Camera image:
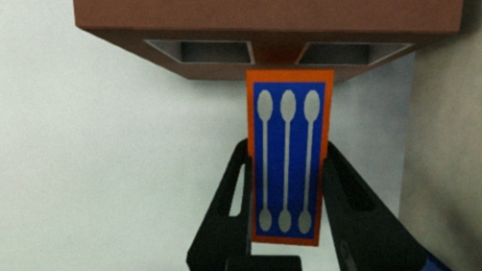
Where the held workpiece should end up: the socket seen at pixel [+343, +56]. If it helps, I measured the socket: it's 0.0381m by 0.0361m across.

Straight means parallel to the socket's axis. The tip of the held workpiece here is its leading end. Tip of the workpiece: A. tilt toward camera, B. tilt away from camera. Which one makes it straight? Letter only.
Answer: B
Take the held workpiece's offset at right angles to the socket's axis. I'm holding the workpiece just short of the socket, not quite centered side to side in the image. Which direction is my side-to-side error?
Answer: Leftward.
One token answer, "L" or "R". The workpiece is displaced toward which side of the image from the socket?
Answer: L
